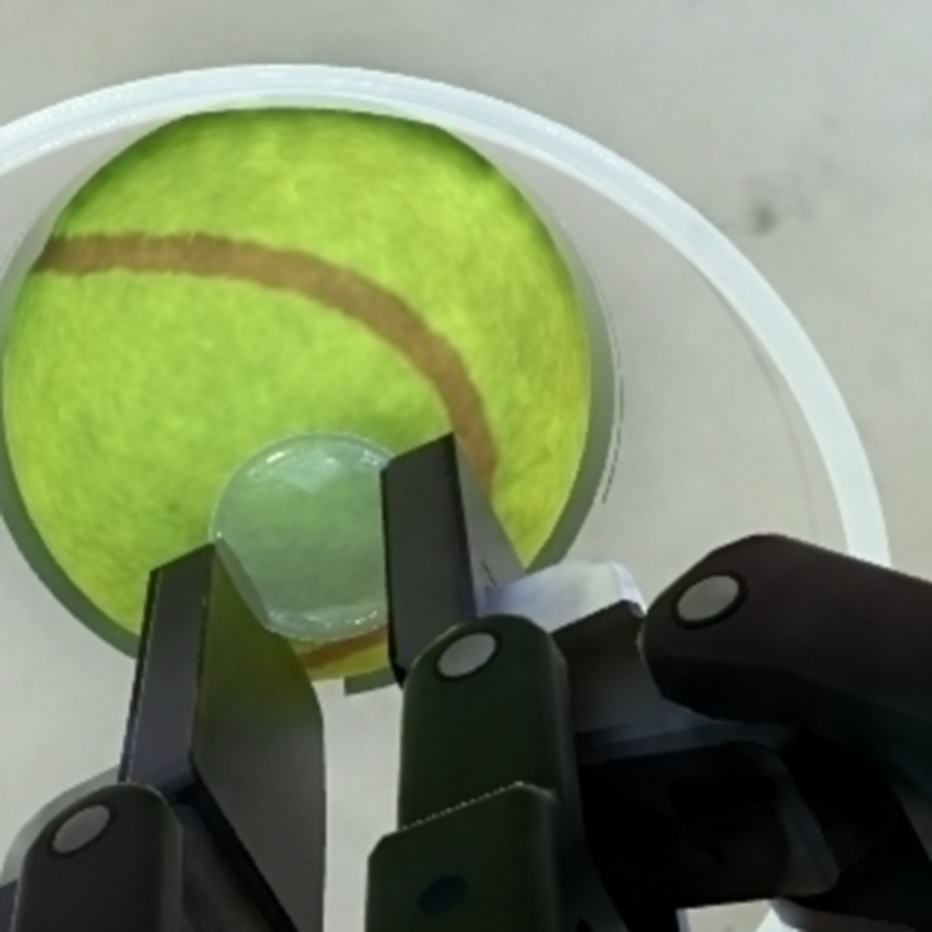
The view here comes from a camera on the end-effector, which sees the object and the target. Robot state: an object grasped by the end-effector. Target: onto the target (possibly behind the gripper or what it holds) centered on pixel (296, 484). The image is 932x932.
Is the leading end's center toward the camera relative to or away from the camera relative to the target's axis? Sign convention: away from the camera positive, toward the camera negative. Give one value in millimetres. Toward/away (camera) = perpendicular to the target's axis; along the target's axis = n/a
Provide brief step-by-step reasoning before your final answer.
Leading end at x=323, y=522, target at x=296, y=484
Gap along the axis ≈ 5.7 mm
Pushed straight on, it lands at x=323, y=500
Its miss has a component of 16.5 px away from the camera
Scale that way ≈ 9.85 px/mm
Offset = 16.5 / 9.85 = 1.7 mm
Answer: 1.7

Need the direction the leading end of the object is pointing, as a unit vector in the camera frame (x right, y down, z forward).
[-0.07, -0.28, 0.96]

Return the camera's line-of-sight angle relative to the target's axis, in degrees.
20°
